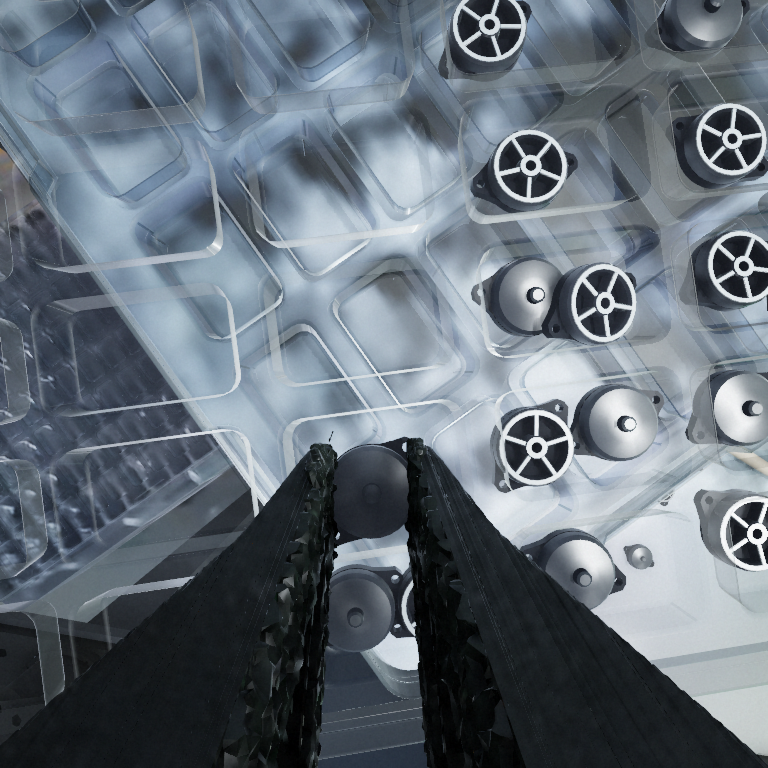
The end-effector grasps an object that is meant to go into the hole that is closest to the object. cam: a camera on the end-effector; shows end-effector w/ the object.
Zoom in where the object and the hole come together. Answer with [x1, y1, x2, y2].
[140, 280, 550, 690]
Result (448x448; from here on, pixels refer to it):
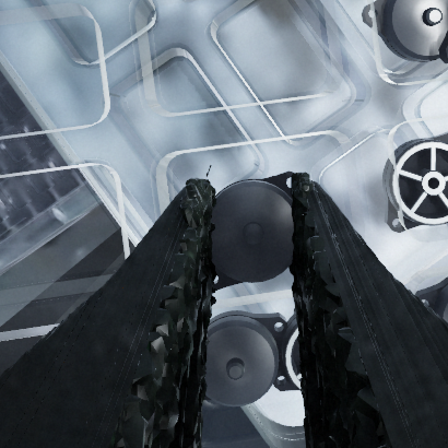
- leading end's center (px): [252, 228]
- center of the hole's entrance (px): [261, 203]
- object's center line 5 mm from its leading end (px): [252, 231]
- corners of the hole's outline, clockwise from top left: [150, 153], [353, 126], [370, 253], [167, 283]
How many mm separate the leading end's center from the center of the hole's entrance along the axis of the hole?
Hard to tell when looking along the axis: about 1 to 13 mm. A look from the side would settle it.
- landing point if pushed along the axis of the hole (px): [252, 222]
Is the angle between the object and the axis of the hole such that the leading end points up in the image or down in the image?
down
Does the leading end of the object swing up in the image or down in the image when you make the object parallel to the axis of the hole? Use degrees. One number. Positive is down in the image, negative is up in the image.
-5
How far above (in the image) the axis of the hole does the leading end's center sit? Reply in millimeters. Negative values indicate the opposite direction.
-3.8
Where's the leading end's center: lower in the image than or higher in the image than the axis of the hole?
lower
